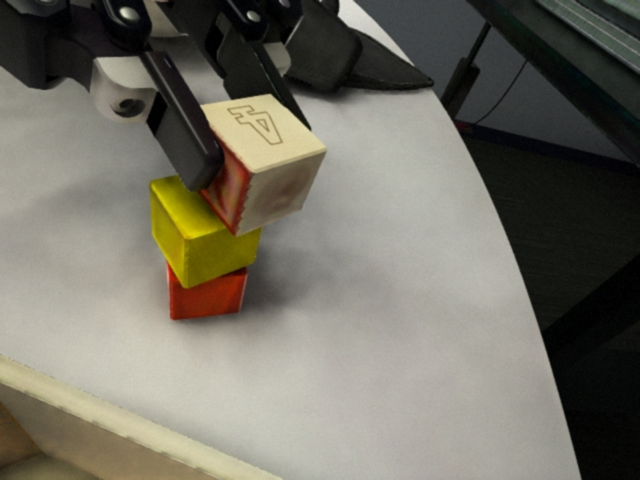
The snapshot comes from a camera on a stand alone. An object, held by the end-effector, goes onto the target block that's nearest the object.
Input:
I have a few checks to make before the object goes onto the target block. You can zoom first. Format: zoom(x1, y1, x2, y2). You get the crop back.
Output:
zoom(40, 50, 360, 370)
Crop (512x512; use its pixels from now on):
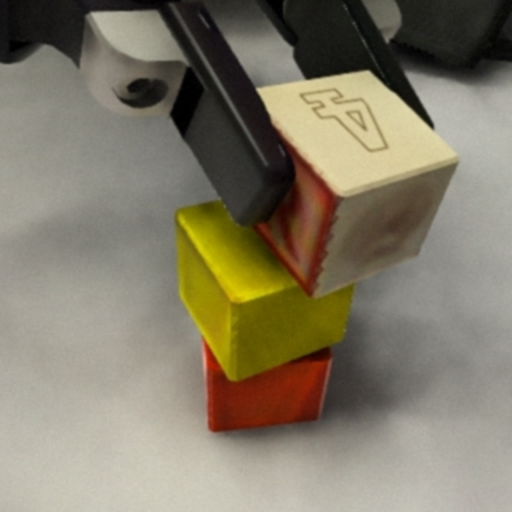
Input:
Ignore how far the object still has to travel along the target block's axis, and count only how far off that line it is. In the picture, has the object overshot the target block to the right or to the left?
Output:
It has overshot to the right.
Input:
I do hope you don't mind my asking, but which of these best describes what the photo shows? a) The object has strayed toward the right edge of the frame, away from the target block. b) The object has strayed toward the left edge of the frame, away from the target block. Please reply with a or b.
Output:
a
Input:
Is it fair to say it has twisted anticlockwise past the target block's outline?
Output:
Yes
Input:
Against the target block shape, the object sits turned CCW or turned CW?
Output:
CCW
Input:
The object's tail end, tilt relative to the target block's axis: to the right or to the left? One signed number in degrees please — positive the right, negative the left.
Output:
+4.2
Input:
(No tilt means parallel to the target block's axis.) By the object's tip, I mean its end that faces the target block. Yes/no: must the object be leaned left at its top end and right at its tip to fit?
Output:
yes
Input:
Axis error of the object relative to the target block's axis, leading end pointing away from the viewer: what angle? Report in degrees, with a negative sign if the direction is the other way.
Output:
+3.9
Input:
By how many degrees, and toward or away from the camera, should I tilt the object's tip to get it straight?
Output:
3.9 degrees, toward the camera.
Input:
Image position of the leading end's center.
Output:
(328, 231)
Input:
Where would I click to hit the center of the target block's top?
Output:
(269, 234)
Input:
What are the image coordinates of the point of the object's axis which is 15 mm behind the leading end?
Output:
(342, 179)
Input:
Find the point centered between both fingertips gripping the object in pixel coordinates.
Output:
(344, 181)
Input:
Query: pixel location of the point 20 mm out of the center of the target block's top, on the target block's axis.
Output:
(275, 158)
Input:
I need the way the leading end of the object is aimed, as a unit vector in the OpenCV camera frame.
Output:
[-0.33, 0.61, 0.72]
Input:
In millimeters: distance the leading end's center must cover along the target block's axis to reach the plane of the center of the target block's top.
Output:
3.7 mm
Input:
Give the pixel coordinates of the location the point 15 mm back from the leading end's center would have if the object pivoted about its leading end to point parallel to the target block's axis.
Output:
(337, 175)
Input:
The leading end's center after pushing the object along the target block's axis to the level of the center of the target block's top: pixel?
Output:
(326, 243)
